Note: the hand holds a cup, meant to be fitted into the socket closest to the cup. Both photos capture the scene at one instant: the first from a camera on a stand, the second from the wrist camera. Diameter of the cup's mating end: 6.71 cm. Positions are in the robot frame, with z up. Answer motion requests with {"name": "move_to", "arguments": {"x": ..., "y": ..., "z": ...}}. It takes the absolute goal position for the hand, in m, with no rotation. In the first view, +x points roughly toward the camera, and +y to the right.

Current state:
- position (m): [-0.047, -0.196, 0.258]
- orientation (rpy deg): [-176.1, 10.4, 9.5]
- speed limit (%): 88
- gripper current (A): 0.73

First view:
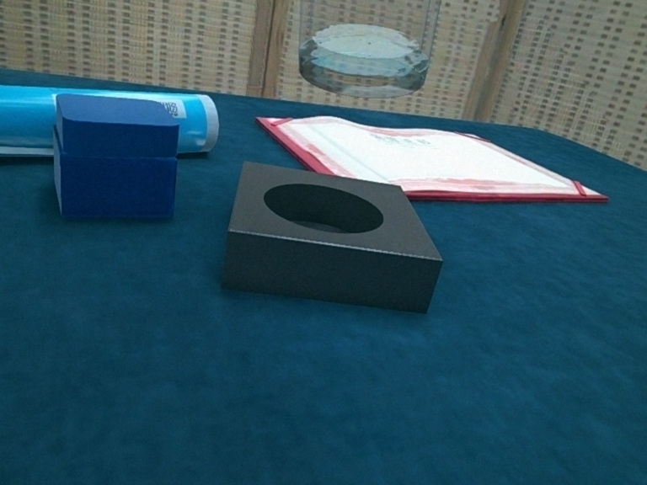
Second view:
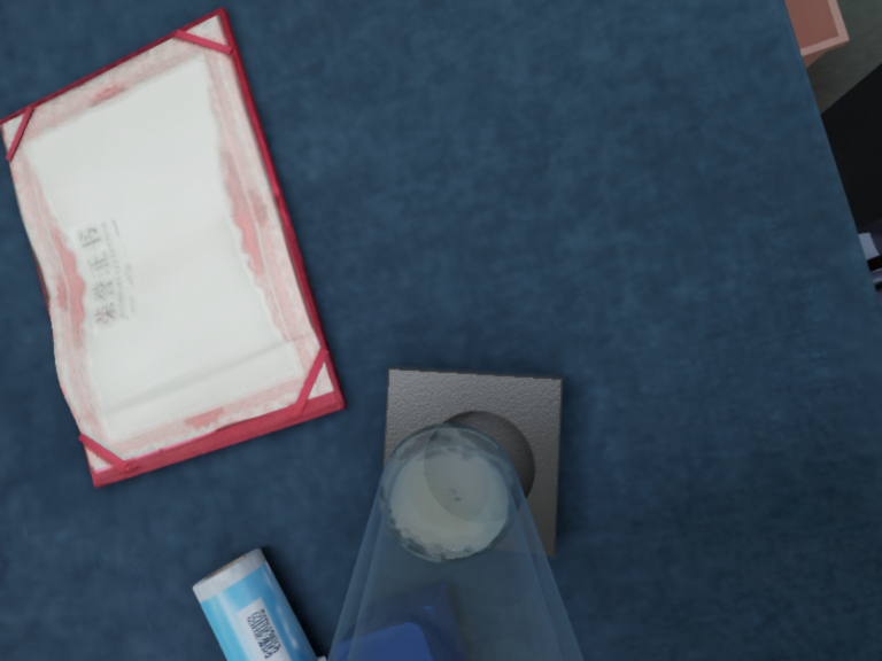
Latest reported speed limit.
88%
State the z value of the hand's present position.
0.258 m
